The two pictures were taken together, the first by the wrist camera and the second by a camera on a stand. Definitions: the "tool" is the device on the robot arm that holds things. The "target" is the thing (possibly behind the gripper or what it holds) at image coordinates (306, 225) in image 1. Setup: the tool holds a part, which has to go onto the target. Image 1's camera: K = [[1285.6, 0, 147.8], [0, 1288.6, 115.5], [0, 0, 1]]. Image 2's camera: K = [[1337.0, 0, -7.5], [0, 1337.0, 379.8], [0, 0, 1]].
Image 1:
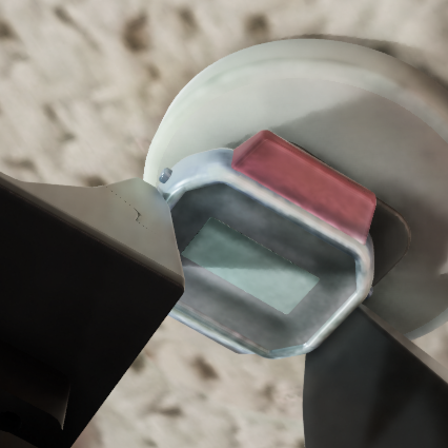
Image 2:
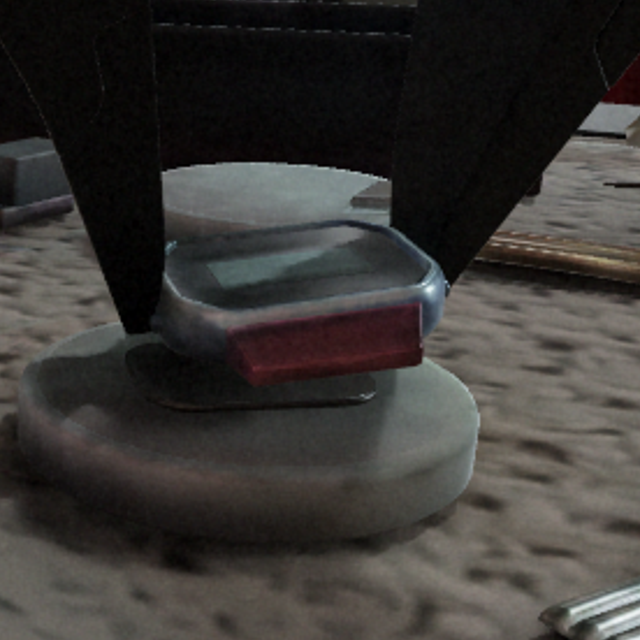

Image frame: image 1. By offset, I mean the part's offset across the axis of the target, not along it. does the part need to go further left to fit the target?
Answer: no
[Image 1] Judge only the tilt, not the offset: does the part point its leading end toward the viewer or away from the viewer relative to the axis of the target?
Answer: away
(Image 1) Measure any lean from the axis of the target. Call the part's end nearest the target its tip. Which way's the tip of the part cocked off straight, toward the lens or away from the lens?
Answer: Away
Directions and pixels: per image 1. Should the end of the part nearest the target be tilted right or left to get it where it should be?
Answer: right
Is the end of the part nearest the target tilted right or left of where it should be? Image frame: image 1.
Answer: left
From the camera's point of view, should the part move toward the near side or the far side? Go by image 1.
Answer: Toward the near side.
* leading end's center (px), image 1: (251, 241)
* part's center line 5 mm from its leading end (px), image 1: (248, 261)
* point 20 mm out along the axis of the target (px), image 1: (283, 308)
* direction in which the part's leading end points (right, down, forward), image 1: [0.15, -0.53, 0.83]
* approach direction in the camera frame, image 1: [0.27, -0.53, 0.80]
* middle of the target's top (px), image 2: (247, 368)
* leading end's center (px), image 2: (287, 316)
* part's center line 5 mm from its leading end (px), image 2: (288, 279)
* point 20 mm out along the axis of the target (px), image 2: (259, 213)
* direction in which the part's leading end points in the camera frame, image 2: [0.08, 0.90, 0.43]
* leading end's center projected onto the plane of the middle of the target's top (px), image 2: (284, 354)
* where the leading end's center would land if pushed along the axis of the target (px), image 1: (258, 221)
